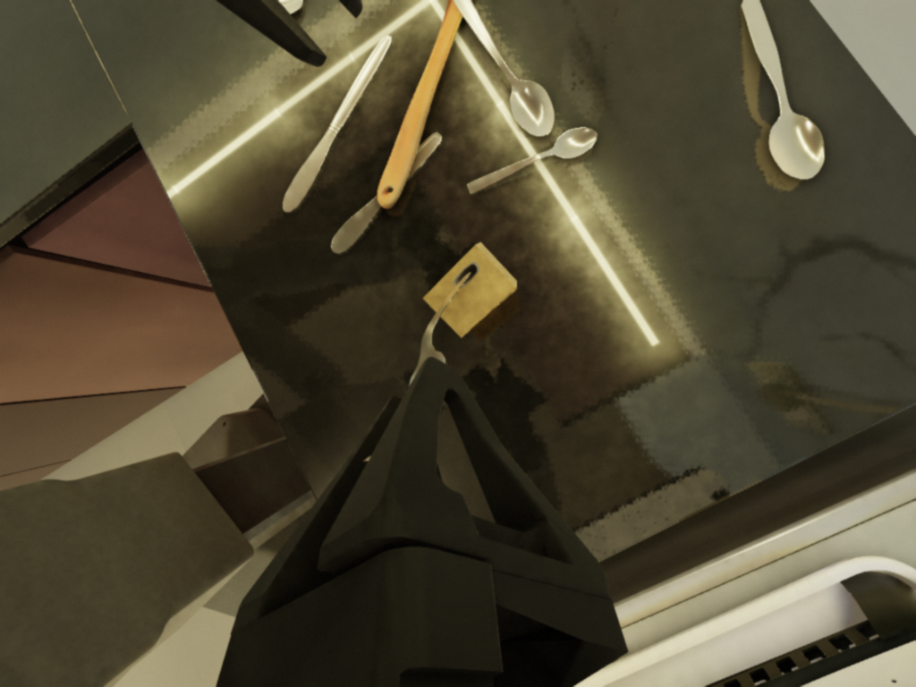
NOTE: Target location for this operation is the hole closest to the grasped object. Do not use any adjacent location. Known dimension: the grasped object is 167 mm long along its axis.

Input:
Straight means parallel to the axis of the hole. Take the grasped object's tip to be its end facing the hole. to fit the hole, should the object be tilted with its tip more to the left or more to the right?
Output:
left
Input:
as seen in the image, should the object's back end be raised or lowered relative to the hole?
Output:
it should be raised.
